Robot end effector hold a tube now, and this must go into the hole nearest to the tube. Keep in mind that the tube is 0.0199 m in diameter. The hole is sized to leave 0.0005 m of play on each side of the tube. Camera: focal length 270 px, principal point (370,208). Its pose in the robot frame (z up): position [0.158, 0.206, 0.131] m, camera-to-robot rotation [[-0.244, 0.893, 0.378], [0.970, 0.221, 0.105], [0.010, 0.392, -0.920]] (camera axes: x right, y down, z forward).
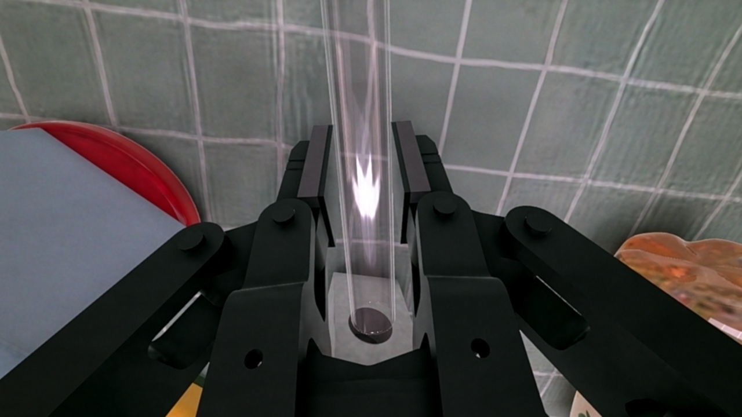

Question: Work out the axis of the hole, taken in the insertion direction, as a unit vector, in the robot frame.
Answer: [1.00, 0.00, 0.00]

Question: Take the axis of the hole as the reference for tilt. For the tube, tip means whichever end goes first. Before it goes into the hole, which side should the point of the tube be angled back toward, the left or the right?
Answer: It should be angled back toward the left.

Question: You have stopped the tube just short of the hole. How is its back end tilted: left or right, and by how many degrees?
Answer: Left, 17°

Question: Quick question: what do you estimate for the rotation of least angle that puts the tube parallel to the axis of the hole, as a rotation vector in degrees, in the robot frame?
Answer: [0, 1, -17]

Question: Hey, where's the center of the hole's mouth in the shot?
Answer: (370,324)

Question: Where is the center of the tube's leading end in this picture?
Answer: (373,317)

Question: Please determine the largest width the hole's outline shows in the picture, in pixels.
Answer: 46 px

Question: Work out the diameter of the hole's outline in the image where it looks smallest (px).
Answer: 34 px

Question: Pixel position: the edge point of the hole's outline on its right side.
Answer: (392,332)

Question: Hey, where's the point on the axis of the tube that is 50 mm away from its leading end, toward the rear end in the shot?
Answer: (367,217)

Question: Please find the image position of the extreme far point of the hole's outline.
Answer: (375,309)

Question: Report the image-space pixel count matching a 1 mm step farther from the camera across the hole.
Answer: 1.6

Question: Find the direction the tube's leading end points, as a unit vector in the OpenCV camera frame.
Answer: [0.05, 0.93, 0.37]

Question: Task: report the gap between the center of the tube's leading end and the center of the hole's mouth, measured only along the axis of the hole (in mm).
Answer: 4 mm

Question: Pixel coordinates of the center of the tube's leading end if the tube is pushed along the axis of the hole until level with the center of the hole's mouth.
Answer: (371,323)

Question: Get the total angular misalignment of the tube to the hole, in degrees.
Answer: 17°
